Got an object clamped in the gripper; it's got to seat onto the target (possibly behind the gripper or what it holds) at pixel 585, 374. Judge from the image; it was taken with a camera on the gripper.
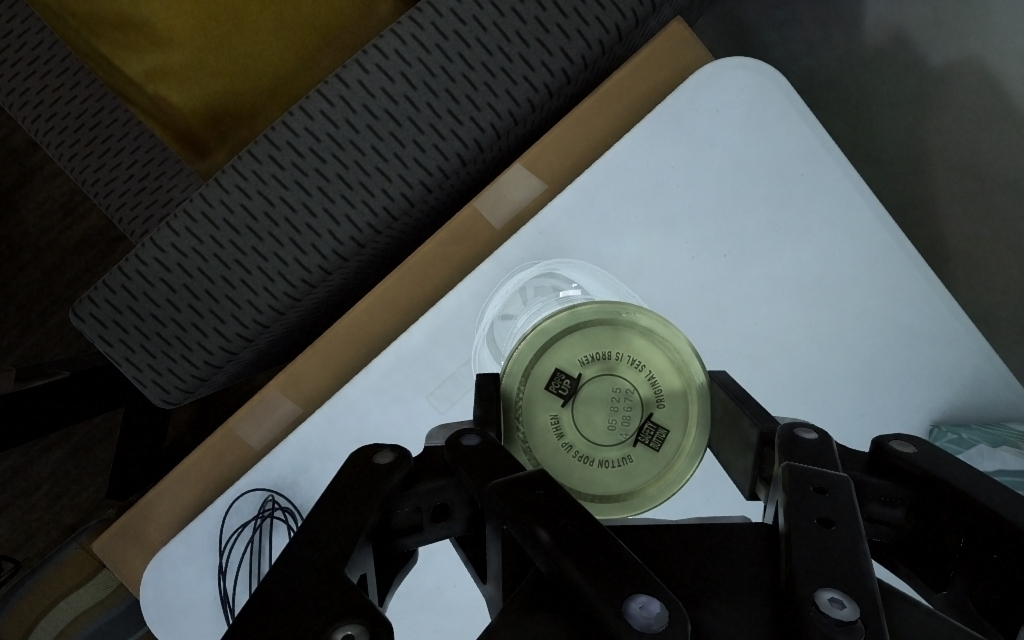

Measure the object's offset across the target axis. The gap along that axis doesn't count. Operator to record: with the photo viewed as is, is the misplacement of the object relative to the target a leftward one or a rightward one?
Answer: Leftward

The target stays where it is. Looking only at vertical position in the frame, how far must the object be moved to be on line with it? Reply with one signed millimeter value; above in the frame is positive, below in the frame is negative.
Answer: +2.8 mm

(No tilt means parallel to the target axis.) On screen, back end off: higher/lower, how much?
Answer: Higher, 5.4°

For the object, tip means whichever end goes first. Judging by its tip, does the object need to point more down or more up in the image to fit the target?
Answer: up

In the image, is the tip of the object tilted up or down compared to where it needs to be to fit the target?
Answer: down
